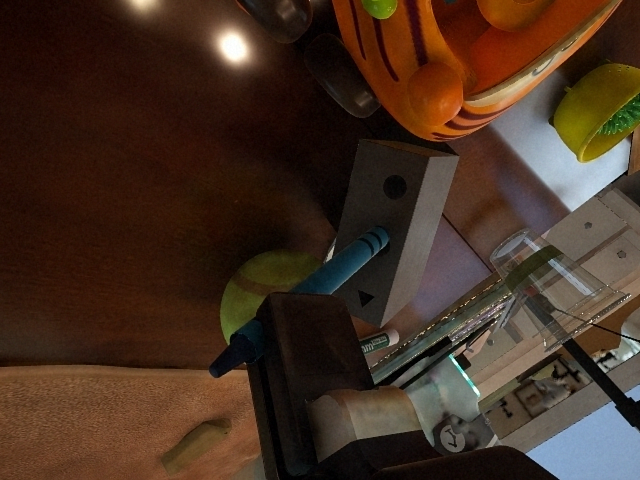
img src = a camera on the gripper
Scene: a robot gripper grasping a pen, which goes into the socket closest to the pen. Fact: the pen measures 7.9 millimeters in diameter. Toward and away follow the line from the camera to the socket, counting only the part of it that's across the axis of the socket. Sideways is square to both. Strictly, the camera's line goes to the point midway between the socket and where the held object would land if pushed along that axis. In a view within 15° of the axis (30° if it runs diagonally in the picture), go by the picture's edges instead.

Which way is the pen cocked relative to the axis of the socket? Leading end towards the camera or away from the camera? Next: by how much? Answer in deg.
7° towards
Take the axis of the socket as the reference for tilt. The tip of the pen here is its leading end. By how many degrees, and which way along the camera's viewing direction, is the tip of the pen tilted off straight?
7° toward the camera
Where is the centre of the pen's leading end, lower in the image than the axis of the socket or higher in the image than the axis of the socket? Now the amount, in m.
0.0031 m higher
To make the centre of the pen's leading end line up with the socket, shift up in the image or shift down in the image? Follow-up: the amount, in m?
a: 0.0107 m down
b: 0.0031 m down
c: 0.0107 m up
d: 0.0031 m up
b
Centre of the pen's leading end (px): (380, 235)
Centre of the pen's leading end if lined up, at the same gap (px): (375, 246)
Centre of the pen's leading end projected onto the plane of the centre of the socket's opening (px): (383, 233)
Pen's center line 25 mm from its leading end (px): (346, 262)
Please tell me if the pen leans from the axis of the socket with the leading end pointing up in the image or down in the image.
Up
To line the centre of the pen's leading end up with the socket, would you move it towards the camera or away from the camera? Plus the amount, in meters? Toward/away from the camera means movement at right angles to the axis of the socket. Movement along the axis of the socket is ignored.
0.0036 m away
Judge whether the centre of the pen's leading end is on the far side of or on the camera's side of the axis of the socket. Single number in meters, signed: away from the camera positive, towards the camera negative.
-0.0036
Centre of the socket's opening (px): (379, 245)
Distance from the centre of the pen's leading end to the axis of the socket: 0.0047 m
